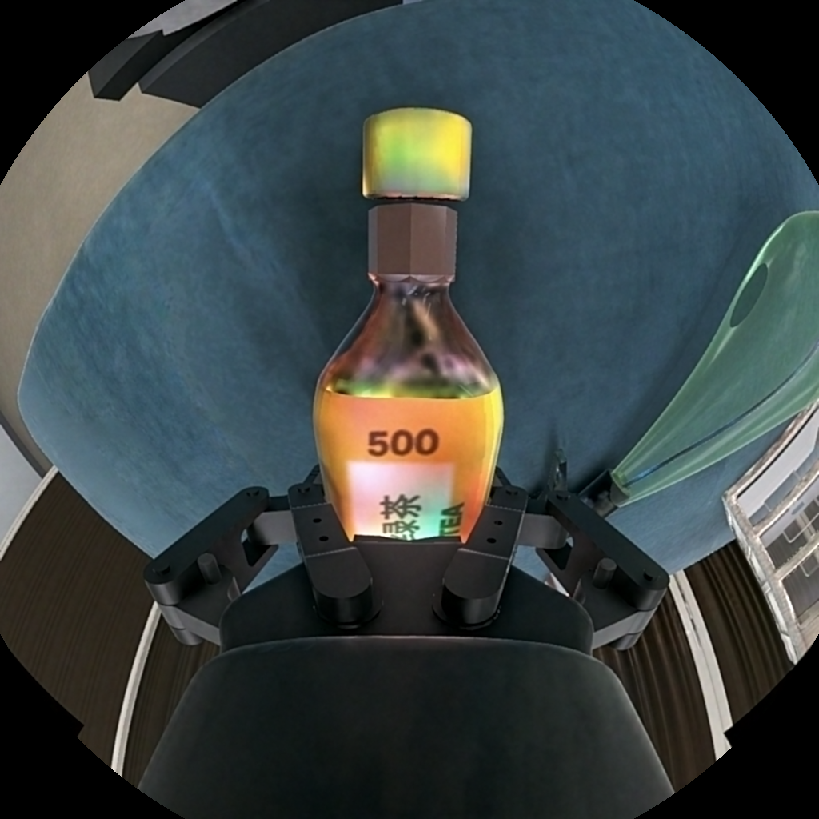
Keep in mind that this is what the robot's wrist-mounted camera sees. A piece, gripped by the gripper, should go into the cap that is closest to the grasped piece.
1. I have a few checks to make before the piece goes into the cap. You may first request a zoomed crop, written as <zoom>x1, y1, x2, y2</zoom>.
<zoom>270, 130, 600, 460</zoom>
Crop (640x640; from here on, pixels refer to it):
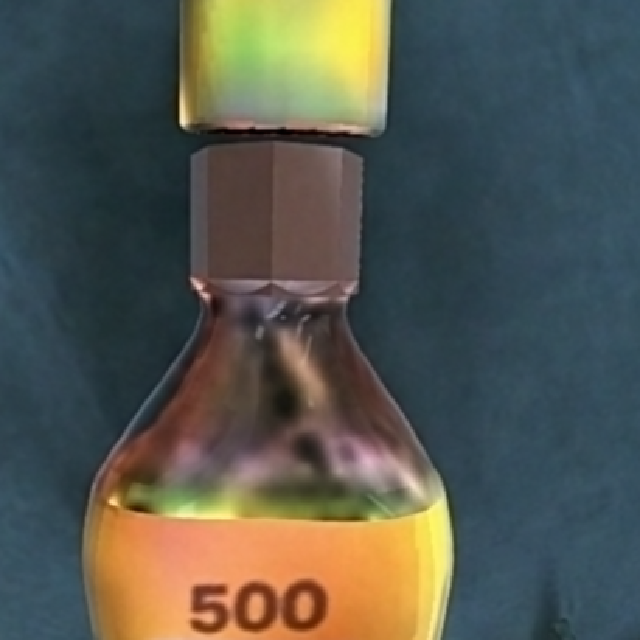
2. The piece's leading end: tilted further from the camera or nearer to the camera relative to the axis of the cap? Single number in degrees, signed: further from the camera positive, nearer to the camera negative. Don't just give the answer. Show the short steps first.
If it were straight, the piece would be seen about 90° from end-on
It's seen about 82° from end-on
Its back end leans 90 - 82 = 8° nearer to the camera, so its leading end points further from the camera
Answer: 8
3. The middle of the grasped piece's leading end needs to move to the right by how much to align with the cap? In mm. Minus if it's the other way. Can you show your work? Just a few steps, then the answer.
Leading end at (276, 154), cap at (282, 131)
Gap along the axis ≈ 4.0 mm
Pushed straight in, it lands at (277, 131)
Its miss has a component of 5.4 px to the left
Scale that way ≈ 6.23 px/mm
Offset = 5.4 / 6.23 = 0.9 mm
Answer: 0.9
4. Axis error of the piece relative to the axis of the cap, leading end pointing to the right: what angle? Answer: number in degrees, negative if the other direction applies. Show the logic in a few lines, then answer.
Leading end at (276, 154)
50 mm back along its center line: (271, 442)
If it were straight, that would be at (270, 427)
The difference has a component of 1.4 px to the right
At about 5.48 px/mm, that's 1.4 / 5.48 = 0.3 mm
Its back end leans asin(0.3 / 50) = 0° that way
Answer: 0
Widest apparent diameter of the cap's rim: 179 px
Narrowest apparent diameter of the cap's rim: 7 px
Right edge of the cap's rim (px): (371, 136)
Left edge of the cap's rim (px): (193, 131)
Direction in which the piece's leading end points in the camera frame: [0.02, -0.89, -0.46]
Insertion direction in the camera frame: [0.02, -0.81, -0.58]
